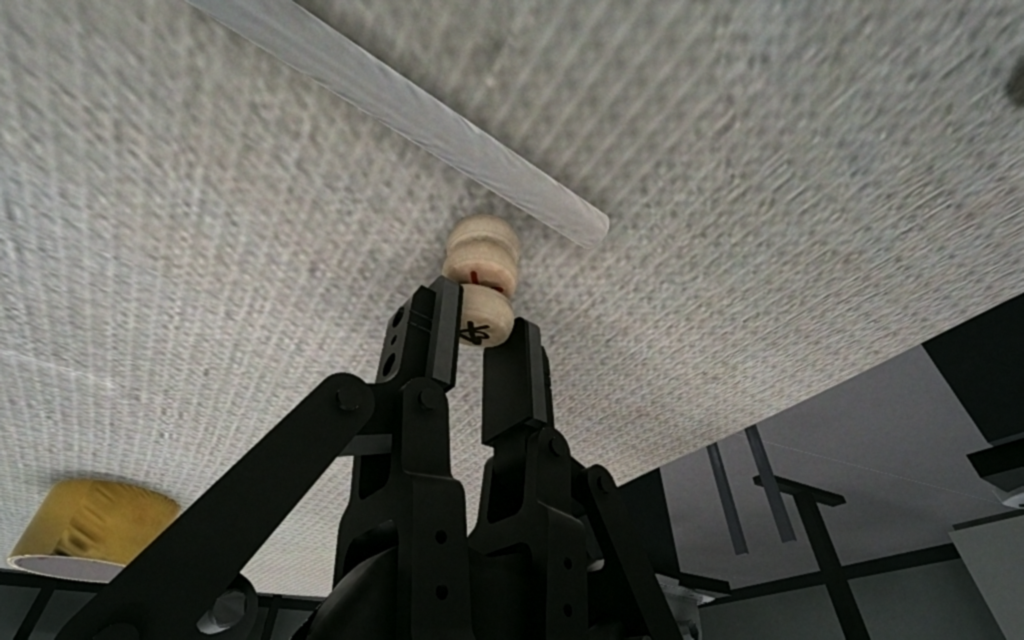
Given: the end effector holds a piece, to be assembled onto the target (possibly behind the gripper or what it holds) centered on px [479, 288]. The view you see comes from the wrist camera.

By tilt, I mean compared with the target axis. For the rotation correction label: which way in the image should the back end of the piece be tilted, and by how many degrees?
Right, 7°
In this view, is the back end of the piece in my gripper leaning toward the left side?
Yes
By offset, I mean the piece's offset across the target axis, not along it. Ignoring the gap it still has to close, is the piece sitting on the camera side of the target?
No
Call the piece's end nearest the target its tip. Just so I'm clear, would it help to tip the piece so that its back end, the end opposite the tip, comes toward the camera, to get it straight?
Yes
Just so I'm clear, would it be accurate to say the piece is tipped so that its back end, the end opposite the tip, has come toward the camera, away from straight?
No
